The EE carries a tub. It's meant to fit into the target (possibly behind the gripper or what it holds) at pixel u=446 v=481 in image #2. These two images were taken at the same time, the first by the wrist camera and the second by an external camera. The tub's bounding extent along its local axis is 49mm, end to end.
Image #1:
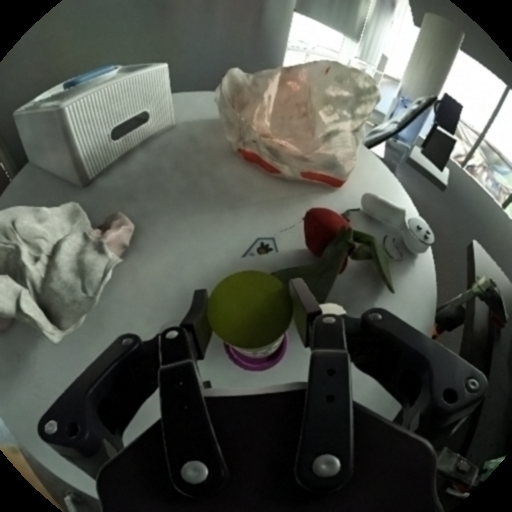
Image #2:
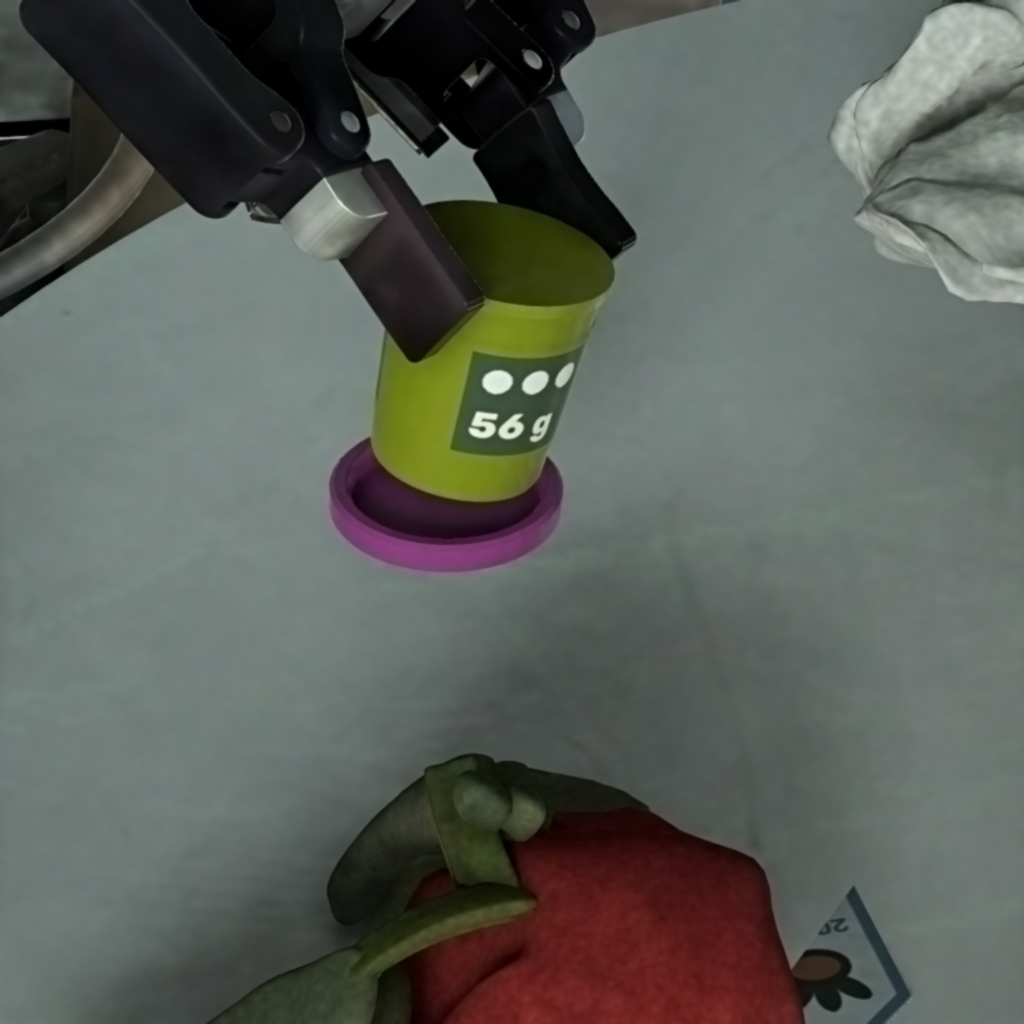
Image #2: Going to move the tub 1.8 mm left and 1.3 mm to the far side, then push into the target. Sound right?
No. Tilt the tub's rear end 10° left and 4° to the near side, pivoting on its lower end. Then make that move, and slide it straight in.
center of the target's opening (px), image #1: [256, 338]
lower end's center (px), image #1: [256, 334]
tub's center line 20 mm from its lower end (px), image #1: [255, 324]
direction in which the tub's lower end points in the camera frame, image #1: [0.04, 0.62, 0.79]
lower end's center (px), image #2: [454, 458]
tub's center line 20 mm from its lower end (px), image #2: [472, 377]
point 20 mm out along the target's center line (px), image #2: [447, 403]
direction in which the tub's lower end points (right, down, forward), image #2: [-0.20, 0.85, 0.49]
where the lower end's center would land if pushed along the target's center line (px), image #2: [454, 484]
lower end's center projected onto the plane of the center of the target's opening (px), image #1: [255, 336]
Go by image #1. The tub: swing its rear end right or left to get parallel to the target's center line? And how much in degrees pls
10° right
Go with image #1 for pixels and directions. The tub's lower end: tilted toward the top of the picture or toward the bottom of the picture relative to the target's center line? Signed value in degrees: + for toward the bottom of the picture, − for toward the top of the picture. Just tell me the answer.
5
